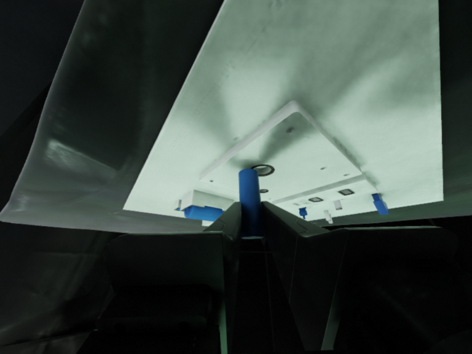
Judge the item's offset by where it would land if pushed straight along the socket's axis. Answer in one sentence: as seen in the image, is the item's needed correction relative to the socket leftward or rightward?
Its needed correction is rightward.
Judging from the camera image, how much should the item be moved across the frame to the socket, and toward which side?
11.3 mm toward the right
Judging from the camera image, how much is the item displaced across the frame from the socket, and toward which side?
11.3 mm toward the left
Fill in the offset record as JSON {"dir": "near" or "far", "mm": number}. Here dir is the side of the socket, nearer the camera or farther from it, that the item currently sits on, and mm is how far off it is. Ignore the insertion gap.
{"dir": "near", "mm": 9.3}
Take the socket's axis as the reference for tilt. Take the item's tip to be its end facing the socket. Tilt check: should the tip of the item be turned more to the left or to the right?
right
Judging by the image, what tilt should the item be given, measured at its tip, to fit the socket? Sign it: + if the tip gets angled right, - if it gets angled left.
1.5°
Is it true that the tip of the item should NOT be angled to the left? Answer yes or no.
yes
